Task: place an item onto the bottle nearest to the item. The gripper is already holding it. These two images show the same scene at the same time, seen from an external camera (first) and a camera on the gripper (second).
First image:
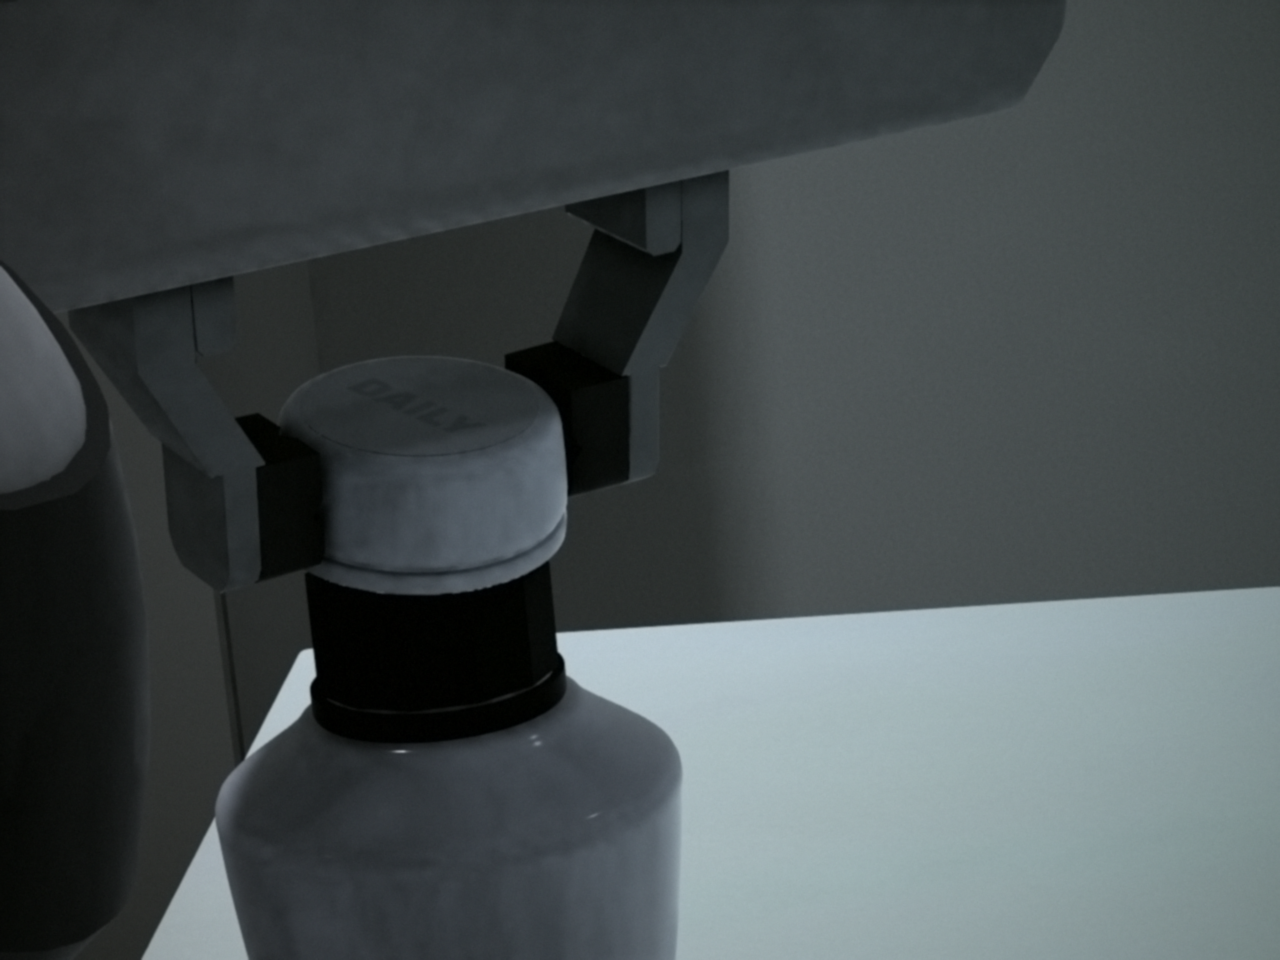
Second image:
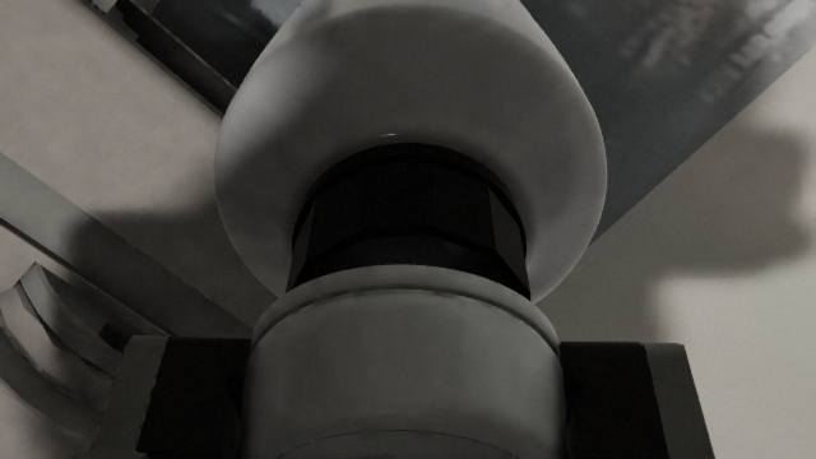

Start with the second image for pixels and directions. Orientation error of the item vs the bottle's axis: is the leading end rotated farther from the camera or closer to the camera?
Closer
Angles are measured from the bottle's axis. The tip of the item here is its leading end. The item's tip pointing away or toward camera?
toward
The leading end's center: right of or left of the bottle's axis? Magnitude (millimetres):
Left, 0.4 mm
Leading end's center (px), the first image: (420, 529)
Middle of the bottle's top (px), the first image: (426, 568)
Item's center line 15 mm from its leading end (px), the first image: (419, 430)
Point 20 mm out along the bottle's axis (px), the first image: (411, 428)
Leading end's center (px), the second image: (405, 356)
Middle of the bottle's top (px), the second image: (408, 325)
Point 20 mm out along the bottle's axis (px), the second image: (406, 443)
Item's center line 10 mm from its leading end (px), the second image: (403, 425)
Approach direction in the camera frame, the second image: [0.01, -0.60, 0.80]
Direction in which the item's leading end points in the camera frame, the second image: [0.02, -0.76, 0.65]
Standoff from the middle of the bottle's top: 5.7 mm
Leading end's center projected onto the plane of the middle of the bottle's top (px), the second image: (405, 326)
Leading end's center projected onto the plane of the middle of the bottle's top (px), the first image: (424, 569)
